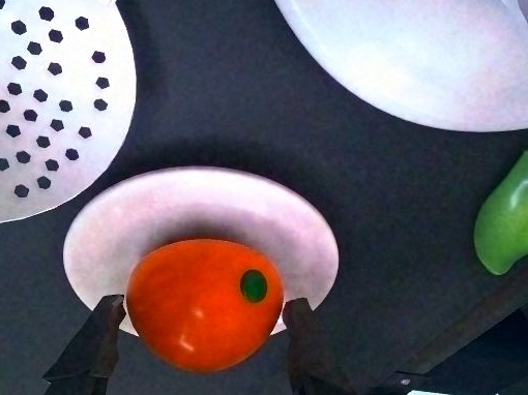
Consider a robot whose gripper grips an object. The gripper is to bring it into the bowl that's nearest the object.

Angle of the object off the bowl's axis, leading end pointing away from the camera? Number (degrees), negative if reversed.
1
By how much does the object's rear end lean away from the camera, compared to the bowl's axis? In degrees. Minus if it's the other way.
-1
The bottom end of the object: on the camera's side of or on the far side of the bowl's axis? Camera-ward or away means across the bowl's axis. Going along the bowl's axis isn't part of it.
far side
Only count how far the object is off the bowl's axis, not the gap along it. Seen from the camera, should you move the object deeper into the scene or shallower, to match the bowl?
Shallower
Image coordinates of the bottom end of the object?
x=206, y=293
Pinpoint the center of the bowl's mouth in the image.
x=205, y=281
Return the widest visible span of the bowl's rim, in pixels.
248
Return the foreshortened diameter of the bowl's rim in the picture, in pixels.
156
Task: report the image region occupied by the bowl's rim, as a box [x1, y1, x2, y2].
[76, 185, 324, 342]
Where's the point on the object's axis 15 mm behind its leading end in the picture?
x=205, y=328
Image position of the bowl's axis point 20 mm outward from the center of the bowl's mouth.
x=203, y=328
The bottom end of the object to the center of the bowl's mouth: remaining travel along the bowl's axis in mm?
3 mm
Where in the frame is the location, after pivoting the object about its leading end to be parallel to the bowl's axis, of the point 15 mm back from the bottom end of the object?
x=205, y=328
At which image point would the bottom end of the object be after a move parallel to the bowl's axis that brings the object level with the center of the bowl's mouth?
x=207, y=286
